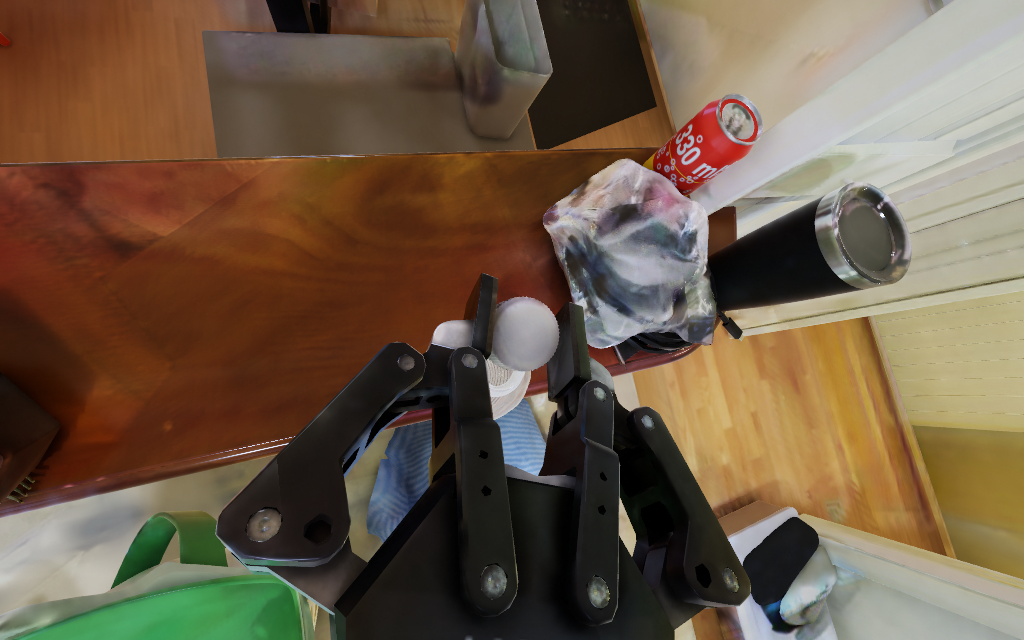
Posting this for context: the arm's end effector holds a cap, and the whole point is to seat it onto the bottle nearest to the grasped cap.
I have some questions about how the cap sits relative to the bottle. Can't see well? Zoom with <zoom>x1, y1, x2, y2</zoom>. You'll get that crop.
<zoom>440, 260, 590, 410</zoom>
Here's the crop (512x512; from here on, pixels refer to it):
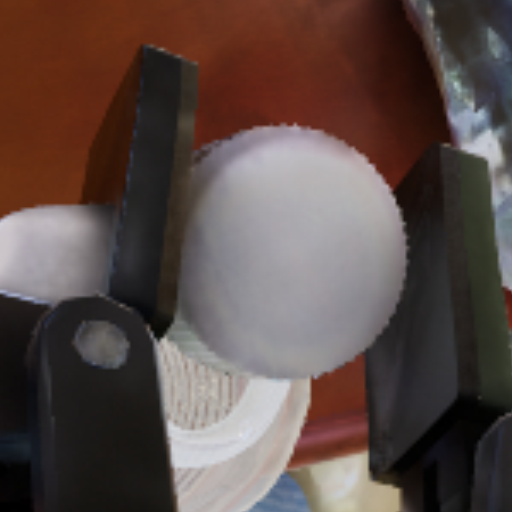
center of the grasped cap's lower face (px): [252, 256]
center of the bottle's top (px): [210, 353]
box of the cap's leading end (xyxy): [133, 137, 366, 378]
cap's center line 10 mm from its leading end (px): [277, 253]
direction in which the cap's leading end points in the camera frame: [-0.29, 0.08, 0.95]

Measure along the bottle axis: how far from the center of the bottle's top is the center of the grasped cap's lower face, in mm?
Can't tell exactly when looking along the axis: about 5 to 24 mm. A look from the side would help.
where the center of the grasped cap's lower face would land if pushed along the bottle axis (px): [209, 278]
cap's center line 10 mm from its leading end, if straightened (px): [276, 245]

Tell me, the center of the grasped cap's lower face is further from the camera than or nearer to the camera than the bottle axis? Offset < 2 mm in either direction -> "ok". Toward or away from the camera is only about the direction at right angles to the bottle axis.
further

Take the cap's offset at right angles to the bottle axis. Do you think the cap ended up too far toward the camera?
No
